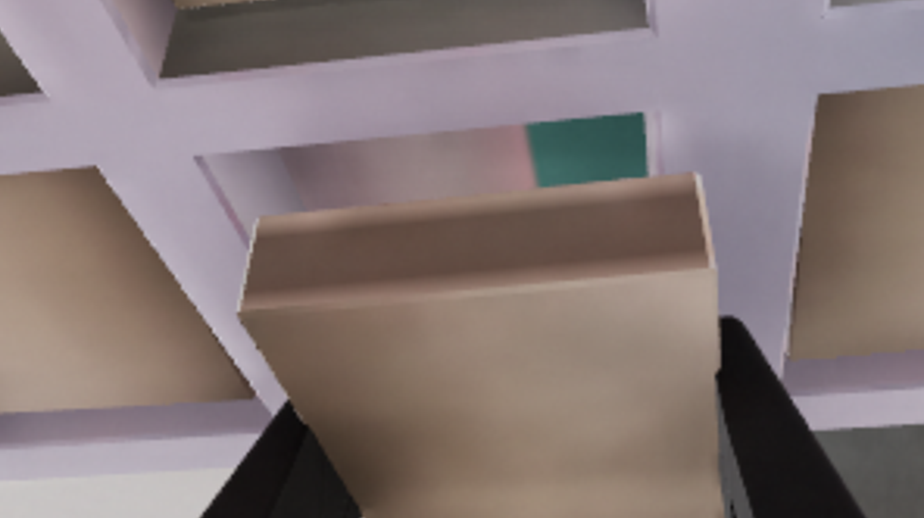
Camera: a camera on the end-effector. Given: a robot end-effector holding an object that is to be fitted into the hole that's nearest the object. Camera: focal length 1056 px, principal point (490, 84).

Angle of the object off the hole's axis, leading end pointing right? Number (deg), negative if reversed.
1

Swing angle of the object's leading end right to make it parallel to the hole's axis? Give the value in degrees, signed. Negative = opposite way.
-1

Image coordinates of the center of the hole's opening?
(473, 299)

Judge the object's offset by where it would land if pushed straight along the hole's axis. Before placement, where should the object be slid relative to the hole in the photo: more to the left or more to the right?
It should be slid more to the left.

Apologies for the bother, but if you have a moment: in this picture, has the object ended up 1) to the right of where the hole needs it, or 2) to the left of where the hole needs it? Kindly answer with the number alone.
1

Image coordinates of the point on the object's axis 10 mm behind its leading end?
(520, 451)

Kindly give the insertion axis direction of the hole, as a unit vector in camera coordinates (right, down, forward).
[-0.01, -0.75, 0.66]

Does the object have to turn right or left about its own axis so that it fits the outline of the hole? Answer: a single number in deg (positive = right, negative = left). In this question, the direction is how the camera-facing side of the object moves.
1

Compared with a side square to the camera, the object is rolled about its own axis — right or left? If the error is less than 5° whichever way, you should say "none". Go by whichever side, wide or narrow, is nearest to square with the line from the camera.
Left

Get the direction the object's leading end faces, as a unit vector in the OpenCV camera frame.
[0.01, -0.71, 0.71]

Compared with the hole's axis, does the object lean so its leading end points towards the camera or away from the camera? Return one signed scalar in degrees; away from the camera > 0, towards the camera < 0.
4

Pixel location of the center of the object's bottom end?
(518, 355)

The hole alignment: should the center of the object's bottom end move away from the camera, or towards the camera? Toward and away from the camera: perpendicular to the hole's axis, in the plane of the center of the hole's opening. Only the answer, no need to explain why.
Away

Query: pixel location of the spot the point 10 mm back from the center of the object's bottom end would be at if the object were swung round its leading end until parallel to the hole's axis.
(521, 453)

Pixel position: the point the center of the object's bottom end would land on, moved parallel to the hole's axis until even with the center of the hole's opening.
(517, 290)
